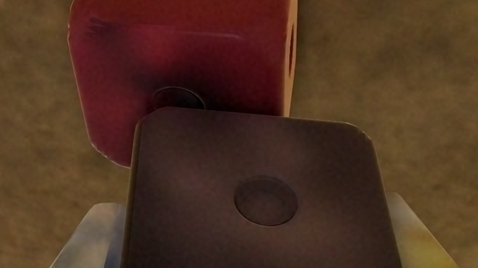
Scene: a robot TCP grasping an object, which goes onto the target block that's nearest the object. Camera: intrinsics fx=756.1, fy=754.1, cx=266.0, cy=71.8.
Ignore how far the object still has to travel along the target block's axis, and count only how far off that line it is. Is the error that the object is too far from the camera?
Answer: Yes
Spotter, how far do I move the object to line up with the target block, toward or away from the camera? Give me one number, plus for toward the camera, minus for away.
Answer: +11 mm
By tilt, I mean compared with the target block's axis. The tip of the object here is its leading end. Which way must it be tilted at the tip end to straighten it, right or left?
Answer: right
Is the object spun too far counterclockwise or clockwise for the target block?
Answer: Clockwise
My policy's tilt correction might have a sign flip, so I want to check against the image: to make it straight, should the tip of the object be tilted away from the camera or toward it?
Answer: The tip should be tilted toward the camera.
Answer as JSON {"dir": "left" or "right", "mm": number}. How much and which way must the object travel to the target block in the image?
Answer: {"dir": "left", "mm": 13}
